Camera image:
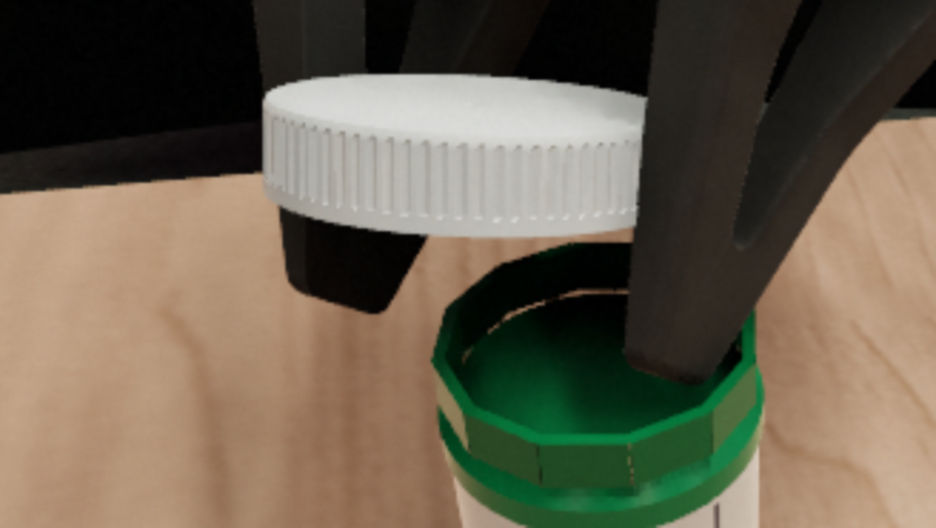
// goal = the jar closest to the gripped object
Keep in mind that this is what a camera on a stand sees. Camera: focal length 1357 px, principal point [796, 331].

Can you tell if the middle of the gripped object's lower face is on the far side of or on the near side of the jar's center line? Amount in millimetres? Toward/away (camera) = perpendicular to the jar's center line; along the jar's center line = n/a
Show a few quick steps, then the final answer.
Lower end at [477, 190], jar at [598, 333]
Gap along the axis ≈ 16.0 mm
Pushed straight on, it lands at [495, 312]
Its miss has a component of 32.2 px to the far side
Scale that way ≈ 5.69 px/mm
Offset = 32.2 / 5.69 = 5.7 mm
Final answer: Far side, 5.7 mm

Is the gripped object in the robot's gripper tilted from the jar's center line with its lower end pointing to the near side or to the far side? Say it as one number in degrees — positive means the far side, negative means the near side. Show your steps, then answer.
If it were straight, the gripped object would be seen about 57° from end-on
It's seen about 78° from end-on
Its upper end leans 78 - 57 = 21° to the far side, so its lower end points to the near side
Final answer: -21

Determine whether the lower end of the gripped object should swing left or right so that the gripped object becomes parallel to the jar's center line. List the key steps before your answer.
Lower end at [477, 190]
10 mm back along its center line: [478, 92]
If it were straight, that would be at [465, 105]
The difference has a component of 13.5 px right
At about 10.29 px/mm, that's 13.5 / 10.29 = 1.3 mm
Its upper end leans asin(1.3 / 10) = 7° that way, so its lower end points left
Final answer: Right

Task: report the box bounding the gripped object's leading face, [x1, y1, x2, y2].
[263, 154, 677, 237]

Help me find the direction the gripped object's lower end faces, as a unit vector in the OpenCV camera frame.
[-0.08, 0.95, 0.29]

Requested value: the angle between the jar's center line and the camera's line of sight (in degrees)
51 degrees
